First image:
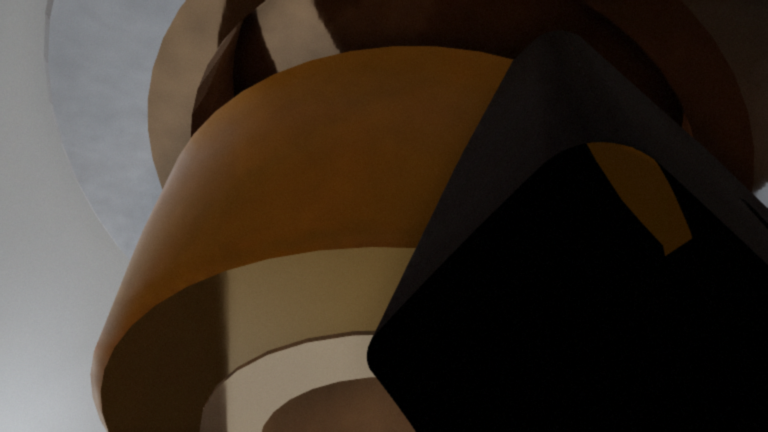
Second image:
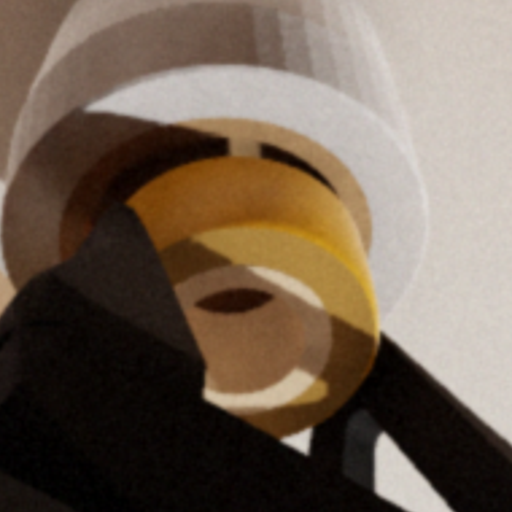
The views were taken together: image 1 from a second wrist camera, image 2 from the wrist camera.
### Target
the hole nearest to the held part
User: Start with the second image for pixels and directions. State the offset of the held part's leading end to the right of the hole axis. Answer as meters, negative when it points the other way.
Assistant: 0.002

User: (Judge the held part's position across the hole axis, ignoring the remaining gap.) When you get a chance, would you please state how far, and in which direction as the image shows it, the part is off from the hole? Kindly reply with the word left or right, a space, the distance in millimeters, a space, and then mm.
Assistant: right 2 mm

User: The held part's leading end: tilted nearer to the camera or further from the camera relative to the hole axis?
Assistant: further

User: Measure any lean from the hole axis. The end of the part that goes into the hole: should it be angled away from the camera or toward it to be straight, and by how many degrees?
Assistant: Toward the camera, 7°

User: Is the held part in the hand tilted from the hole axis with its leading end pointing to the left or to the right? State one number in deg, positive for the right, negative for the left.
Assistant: -1

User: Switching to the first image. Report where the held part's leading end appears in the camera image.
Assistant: [418, 259]

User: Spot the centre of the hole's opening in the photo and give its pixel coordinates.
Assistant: [429, 199]

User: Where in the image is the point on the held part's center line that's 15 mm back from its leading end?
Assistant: [409, 414]

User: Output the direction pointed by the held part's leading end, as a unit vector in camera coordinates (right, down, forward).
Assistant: [0.07, -0.69, 0.72]

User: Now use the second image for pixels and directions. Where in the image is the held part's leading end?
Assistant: [230, 264]

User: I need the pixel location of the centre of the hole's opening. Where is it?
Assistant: [215, 242]

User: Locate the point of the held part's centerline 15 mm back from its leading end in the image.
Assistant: [237, 326]

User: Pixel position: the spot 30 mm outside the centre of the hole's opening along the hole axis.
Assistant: [226, 386]

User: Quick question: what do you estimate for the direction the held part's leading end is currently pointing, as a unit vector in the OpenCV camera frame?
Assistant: [-0.04, -0.39, 0.92]

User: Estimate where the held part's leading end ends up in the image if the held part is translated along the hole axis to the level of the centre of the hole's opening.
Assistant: [228, 241]

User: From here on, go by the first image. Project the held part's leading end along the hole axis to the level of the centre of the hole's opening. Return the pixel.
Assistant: [427, 217]
